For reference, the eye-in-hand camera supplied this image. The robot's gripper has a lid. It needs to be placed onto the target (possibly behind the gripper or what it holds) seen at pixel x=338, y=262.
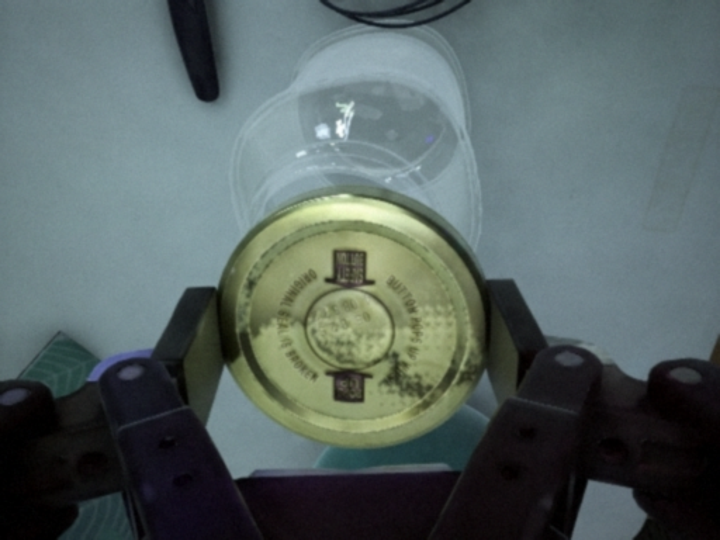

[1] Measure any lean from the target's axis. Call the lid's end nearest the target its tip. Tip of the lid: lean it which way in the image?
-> Left

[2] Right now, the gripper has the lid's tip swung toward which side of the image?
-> Right

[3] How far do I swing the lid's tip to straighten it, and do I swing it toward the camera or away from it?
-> 8°, toward the camera

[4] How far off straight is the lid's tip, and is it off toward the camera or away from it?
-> 8°, away from the camera
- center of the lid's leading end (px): (355, 315)
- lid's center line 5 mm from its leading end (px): (352, 323)
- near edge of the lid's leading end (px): (387, 188)
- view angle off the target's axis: 29 degrees
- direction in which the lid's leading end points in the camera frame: [0.11, -0.34, 0.93]
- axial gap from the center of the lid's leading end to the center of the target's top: 27 mm
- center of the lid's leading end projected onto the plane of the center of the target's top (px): (365, 265)
